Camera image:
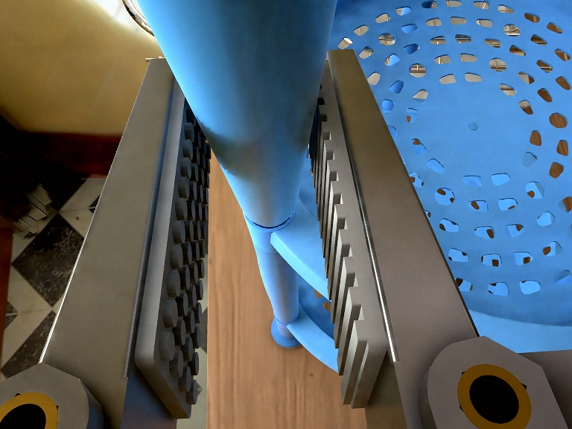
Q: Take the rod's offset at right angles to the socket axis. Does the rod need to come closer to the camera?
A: No.
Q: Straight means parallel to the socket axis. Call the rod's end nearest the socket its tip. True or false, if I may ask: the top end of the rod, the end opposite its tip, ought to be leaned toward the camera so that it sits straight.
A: False
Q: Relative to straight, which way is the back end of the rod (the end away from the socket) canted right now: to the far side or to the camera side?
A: Camera side
